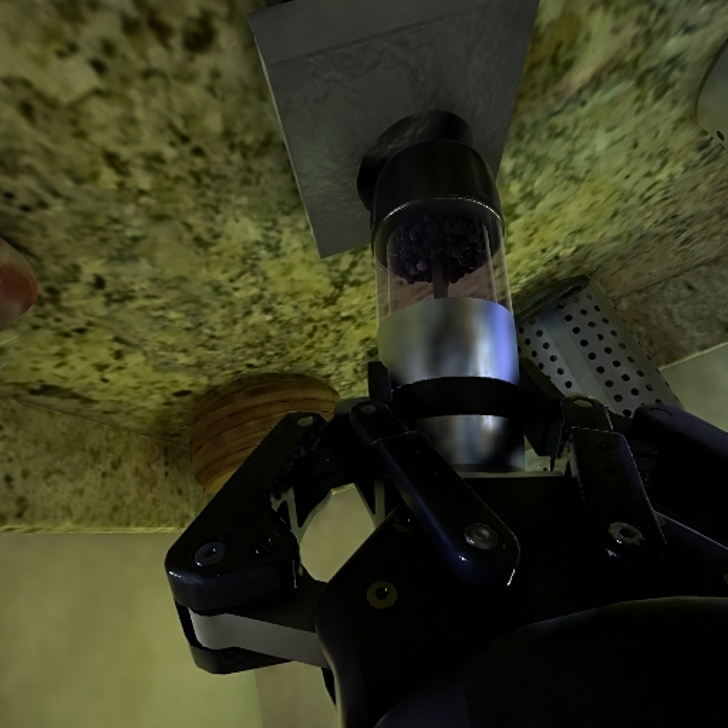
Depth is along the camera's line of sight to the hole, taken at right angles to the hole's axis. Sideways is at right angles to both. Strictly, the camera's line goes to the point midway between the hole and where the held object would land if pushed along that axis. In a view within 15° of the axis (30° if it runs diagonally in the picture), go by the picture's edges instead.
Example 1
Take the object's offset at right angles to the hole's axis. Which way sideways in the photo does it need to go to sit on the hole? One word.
left
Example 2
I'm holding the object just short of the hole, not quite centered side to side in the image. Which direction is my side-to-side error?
Rightward.
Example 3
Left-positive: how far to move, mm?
3.3 mm
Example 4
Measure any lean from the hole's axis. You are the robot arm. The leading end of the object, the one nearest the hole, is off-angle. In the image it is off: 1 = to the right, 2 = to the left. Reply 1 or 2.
1
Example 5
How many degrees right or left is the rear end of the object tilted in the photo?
17° left.
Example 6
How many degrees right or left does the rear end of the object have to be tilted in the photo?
17° right.
